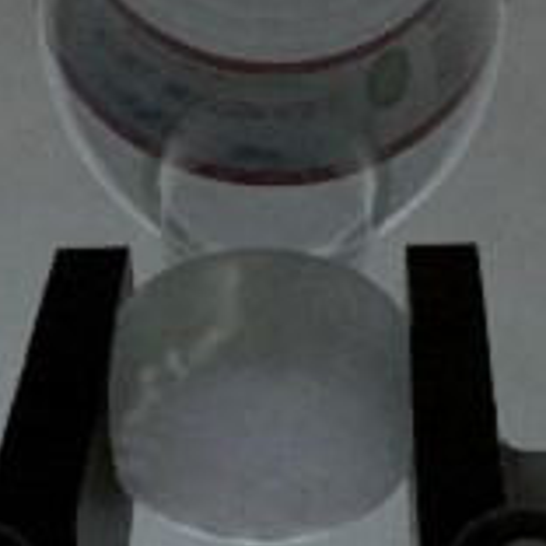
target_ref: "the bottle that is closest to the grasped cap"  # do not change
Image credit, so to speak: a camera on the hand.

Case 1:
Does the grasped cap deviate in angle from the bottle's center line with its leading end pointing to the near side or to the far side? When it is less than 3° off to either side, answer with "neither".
near side
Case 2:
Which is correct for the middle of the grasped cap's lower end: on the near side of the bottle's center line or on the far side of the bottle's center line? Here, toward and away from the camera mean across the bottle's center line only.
near side
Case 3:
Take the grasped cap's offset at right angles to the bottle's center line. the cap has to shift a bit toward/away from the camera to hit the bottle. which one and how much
away, 2.6 mm
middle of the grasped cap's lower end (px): (262, 357)
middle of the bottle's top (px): (265, 238)
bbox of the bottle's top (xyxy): [160, 147, 372, 322]
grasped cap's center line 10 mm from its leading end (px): (259, 440)
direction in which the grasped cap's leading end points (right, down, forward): [0.00, -0.64, 0.77]
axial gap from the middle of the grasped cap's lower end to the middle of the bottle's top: 22.8 mm
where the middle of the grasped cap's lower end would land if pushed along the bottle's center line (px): (268, 218)
